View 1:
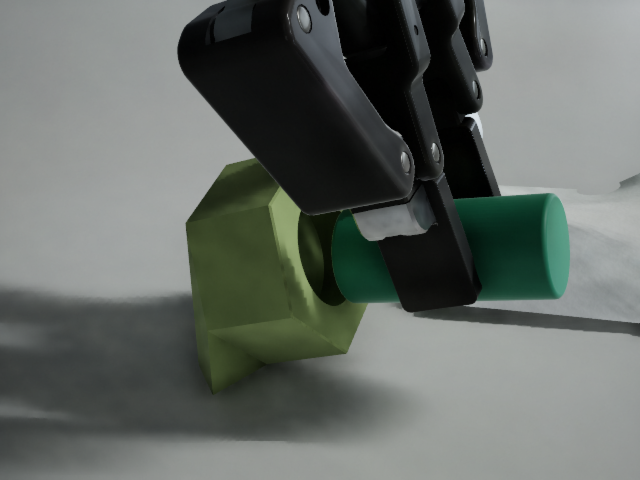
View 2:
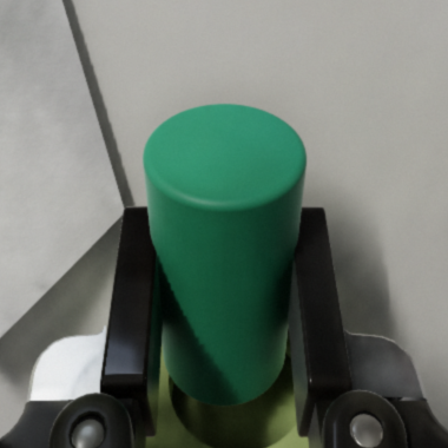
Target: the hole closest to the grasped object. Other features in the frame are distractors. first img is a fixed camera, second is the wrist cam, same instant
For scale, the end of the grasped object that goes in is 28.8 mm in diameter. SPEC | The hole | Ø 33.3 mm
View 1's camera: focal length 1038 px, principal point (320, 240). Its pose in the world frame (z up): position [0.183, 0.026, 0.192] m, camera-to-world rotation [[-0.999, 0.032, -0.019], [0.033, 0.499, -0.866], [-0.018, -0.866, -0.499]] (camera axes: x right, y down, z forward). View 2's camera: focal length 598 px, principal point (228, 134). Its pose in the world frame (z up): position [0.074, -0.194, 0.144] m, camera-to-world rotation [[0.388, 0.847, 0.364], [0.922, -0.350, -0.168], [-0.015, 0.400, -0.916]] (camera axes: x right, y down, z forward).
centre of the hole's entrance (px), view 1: (327, 249)
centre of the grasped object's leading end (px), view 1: (350, 254)
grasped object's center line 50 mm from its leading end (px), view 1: (517, 247)
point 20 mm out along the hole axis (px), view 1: (388, 238)
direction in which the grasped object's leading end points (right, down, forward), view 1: [-0.90, 0.05, 0.44]
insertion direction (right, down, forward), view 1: [-0.86, 0.17, 0.48]
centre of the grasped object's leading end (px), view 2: (224, 349)
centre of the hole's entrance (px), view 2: (238, 376)
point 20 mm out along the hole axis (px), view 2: (239, 337)
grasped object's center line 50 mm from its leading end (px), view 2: (224, 195)
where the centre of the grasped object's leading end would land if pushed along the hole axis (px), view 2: (224, 358)
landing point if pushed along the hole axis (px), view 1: (336, 257)
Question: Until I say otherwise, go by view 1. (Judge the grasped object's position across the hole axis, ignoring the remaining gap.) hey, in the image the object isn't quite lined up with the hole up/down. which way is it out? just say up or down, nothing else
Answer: down
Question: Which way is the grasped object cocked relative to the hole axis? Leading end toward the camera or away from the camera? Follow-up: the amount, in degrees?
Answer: toward, 2 degrees
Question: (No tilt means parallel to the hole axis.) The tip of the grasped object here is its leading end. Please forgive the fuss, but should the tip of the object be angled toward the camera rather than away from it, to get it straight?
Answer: No
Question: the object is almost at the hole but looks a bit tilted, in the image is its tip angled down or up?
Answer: its tip is angled up.
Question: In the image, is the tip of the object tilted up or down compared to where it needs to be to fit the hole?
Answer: up
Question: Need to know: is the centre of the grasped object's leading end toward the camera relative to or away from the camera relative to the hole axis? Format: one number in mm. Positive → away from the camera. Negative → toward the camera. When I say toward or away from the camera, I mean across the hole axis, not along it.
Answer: 5.0
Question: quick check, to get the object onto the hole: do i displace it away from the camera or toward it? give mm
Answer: toward the camera, 5.0 mm
